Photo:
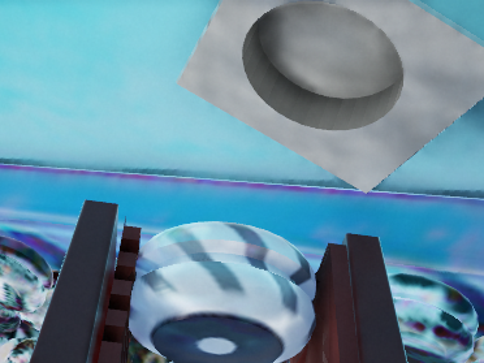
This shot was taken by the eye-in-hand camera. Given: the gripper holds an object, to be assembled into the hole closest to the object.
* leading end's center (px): (223, 258)
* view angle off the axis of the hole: 44 deg
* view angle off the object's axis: 58 deg
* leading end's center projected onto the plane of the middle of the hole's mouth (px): (297, 81)
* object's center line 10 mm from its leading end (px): (217, 331)

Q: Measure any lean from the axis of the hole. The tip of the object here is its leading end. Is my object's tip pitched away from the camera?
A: Yes.

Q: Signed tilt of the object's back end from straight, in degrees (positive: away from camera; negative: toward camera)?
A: -3°
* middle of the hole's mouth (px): (320, 71)
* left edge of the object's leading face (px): (144, 245)

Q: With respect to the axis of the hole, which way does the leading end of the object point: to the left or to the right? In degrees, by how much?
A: 15 deg left
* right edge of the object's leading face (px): (301, 271)
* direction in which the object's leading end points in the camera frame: [0.09, -0.84, 0.53]
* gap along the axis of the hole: 32 mm

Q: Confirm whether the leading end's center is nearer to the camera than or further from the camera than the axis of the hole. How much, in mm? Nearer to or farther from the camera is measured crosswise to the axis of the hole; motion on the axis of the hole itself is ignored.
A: 3 mm further

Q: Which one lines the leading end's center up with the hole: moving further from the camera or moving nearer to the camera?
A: nearer
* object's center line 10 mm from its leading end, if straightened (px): (195, 326)
